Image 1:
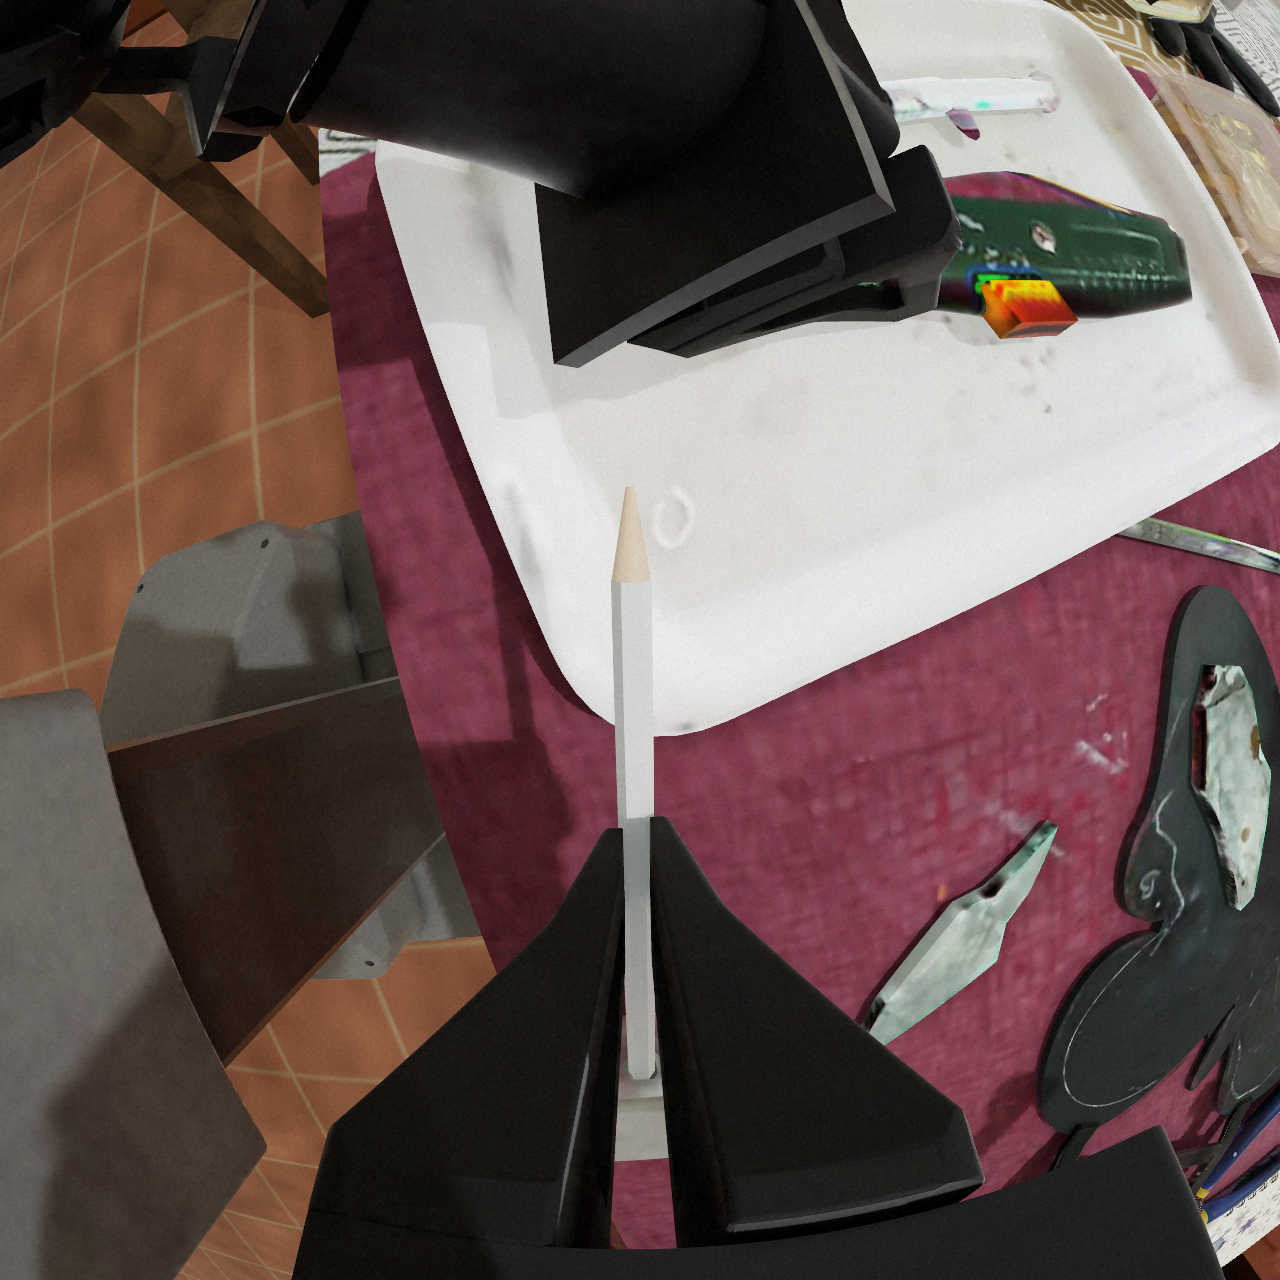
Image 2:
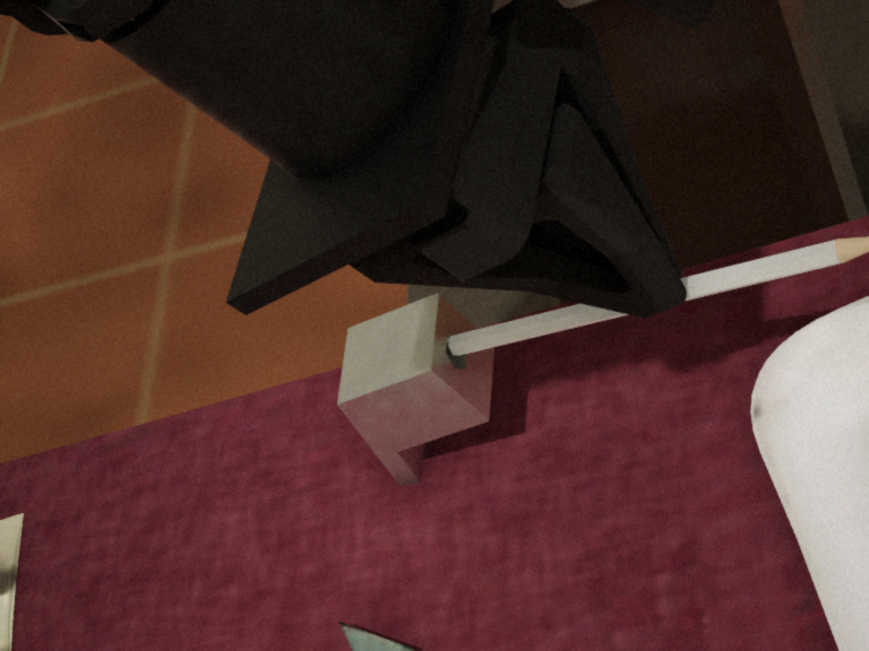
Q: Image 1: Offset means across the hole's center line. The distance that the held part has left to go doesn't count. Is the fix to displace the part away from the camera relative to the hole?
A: Yes
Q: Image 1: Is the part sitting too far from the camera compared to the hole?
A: No
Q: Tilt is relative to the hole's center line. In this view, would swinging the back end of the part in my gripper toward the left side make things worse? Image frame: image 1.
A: No
